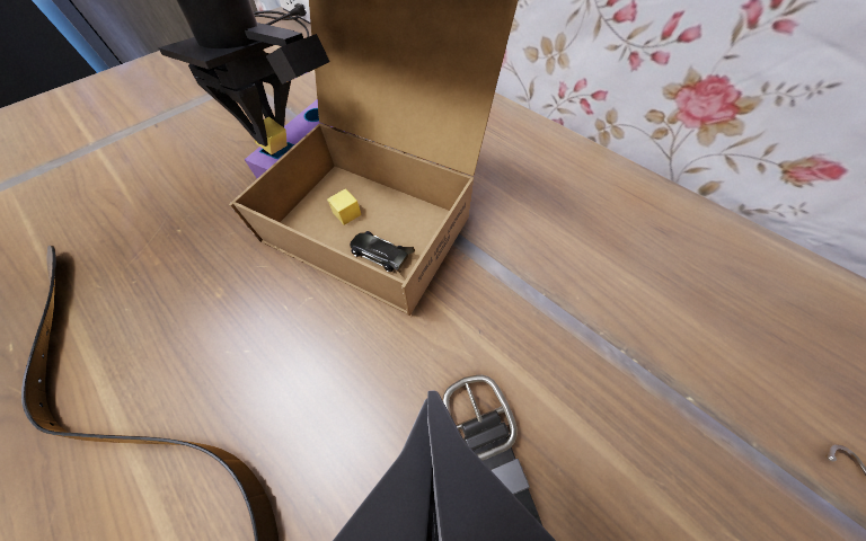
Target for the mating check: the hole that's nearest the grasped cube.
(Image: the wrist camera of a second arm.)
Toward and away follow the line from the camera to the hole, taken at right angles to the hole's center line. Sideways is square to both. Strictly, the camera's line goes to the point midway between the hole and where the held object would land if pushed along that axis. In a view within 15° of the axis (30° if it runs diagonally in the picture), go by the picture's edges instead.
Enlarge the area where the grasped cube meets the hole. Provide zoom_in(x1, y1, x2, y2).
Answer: zoom_in(200, 90, 320, 210)
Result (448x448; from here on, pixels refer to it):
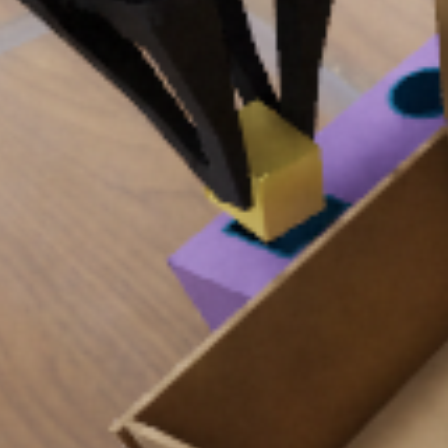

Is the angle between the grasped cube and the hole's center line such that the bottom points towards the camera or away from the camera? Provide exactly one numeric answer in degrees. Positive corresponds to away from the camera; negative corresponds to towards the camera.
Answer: 12

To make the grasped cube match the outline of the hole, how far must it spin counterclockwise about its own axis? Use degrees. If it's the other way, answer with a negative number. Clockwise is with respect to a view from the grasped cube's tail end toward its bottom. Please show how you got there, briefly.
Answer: Across its bottom, its midline runs from (235, 220) to (295, 186)
Matched to the hole, that would run from (237, 221) to (294, 185)
So it's rolled about 3° clockwise
Final answer: 3

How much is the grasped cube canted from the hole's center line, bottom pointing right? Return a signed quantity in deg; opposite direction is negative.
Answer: -16

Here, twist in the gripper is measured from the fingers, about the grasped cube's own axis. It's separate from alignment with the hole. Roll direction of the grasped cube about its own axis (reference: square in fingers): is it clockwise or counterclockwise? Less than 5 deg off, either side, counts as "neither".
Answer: neither

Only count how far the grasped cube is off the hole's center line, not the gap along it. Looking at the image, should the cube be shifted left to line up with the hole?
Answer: No

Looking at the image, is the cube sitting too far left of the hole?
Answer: Yes

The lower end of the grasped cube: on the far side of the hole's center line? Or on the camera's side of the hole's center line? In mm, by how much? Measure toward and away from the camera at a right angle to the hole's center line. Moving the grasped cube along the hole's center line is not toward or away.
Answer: 1.8 mm to the camera's side

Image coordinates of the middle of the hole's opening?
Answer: (286, 217)

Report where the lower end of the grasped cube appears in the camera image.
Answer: (266, 203)

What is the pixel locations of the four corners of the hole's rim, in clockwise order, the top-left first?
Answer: (225, 229), (283, 180), (345, 205), (289, 255)

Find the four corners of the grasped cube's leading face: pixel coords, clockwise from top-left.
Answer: (203, 196), (265, 163), (326, 209), (267, 244)

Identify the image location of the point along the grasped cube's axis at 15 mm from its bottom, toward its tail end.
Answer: (262, 166)

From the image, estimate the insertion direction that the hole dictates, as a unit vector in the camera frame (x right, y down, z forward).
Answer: [0.01, 0.50, 0.86]

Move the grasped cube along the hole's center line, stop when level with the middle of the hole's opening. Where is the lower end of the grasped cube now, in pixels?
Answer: (277, 224)
